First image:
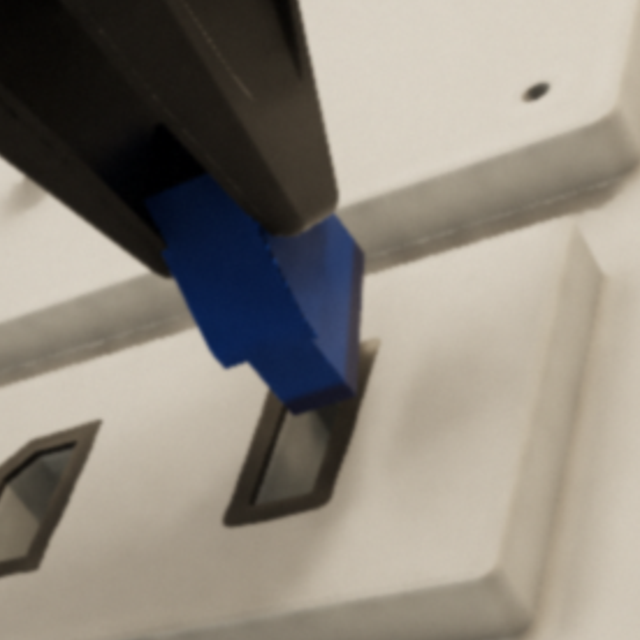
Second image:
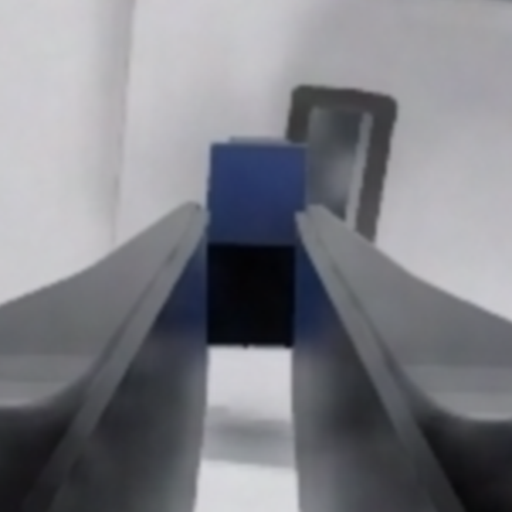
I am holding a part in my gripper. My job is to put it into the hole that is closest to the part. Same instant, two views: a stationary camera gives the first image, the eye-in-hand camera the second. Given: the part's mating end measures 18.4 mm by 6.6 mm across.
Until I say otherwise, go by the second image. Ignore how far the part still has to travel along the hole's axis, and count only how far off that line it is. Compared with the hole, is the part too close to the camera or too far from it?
Too close

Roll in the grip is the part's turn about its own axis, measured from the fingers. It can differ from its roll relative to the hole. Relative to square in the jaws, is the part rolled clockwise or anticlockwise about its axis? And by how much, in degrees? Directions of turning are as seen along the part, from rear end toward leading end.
0°

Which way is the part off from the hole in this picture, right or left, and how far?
Left, 9 mm

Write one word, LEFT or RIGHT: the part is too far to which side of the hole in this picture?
LEFT

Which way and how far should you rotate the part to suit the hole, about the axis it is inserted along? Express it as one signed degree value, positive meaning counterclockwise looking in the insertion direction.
-6°

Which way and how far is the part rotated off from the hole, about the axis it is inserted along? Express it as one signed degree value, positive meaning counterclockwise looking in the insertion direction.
+6°

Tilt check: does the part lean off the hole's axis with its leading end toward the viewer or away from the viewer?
Away

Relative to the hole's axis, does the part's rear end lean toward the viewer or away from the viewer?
Toward
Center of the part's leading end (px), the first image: [329, 333]
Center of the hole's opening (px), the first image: [302, 431]
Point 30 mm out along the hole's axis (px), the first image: [146, 205]
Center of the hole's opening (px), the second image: [330, 188]
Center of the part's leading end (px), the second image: [257, 220]
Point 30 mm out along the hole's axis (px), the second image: [346, 312]
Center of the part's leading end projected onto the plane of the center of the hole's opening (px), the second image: [257, 183]
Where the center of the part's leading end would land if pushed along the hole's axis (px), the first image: [379, 409]
